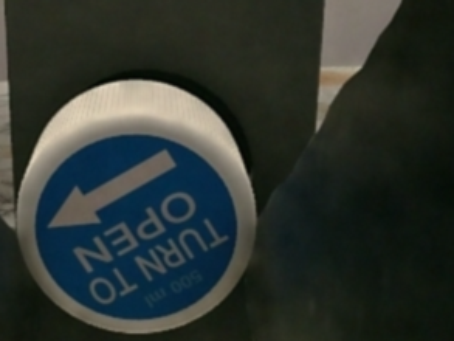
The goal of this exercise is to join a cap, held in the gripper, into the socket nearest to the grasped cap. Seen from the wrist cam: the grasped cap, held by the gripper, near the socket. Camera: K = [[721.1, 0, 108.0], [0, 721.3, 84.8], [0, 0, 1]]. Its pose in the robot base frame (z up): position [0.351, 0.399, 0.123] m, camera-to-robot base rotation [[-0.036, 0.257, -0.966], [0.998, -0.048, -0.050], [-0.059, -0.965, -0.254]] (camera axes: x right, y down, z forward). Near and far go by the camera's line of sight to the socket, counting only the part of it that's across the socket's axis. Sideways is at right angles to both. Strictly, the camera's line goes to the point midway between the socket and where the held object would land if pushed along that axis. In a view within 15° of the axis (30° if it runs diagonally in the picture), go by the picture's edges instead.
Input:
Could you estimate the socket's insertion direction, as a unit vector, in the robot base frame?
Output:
[-0.98, 0.18, 0.00]

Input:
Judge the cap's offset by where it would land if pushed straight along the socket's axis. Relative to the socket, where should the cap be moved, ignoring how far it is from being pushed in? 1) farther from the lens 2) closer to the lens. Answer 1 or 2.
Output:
1

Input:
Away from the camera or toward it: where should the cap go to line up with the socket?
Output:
Away from it

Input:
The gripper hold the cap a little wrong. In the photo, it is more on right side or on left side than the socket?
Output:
Left side

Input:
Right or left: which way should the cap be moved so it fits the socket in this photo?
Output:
right

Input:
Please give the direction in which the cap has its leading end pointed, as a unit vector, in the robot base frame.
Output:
[-1.00, 0.01, -0.01]

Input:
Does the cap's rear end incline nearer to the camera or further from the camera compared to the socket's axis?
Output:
Nearer

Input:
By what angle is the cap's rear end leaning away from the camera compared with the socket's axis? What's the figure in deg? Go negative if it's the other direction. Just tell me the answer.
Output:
-5

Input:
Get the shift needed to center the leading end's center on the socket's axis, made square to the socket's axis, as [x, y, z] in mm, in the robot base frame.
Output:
[0.0, 0.2, -1.8]

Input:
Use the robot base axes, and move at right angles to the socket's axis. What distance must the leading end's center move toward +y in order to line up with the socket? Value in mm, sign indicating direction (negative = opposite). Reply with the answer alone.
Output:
0.2

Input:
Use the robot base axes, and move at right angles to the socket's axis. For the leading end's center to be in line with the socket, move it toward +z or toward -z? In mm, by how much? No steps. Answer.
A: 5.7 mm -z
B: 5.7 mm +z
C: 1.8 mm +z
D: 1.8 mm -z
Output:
D

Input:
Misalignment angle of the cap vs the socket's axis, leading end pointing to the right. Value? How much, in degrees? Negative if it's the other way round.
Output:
-9

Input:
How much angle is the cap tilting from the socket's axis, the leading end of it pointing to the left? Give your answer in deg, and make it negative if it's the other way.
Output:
9

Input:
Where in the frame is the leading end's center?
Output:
(136, 181)

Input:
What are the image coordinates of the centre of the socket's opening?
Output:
(149, 167)

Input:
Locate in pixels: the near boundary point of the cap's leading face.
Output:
(176, 86)

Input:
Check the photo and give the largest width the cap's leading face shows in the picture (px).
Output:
212

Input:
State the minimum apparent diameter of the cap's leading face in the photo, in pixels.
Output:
197

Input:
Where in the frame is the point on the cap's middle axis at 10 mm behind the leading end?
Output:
(135, 211)

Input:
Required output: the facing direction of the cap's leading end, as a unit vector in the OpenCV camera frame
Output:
[0.04, -0.25, 0.97]

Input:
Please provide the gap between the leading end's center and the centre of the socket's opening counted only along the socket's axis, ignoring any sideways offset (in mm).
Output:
10.1

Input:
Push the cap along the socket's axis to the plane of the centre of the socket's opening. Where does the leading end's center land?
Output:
(147, 156)
